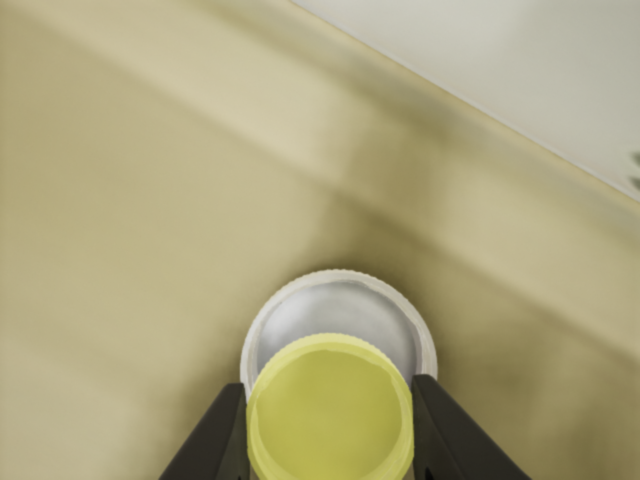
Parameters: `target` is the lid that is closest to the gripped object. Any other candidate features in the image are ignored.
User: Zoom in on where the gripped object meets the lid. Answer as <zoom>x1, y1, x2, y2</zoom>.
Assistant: <zoom>150, 90, 540, 480</zoom>
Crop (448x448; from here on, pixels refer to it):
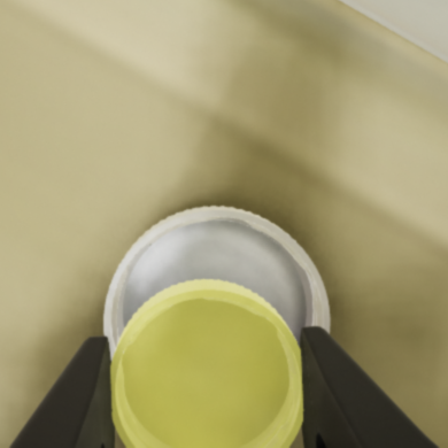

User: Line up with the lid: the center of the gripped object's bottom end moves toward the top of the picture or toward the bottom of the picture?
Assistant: up

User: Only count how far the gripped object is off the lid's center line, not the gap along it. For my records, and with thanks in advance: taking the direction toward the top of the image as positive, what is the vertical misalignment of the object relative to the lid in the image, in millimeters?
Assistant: -4.9 mm

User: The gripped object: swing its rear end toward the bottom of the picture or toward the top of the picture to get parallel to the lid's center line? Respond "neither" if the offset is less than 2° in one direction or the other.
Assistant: neither
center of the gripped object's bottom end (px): (206, 368)
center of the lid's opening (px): (217, 323)
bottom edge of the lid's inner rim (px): (217, 430)
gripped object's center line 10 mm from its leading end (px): (208, 388)
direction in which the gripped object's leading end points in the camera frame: [-0.01, -0.03, 1.00]

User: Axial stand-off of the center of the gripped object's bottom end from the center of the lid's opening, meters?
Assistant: Hard to tell when looking along the axis: probably 0.0040 to 0.0180 m. A side view would help.
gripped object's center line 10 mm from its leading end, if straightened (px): (208, 388)
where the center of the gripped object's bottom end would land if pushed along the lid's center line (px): (204, 351)
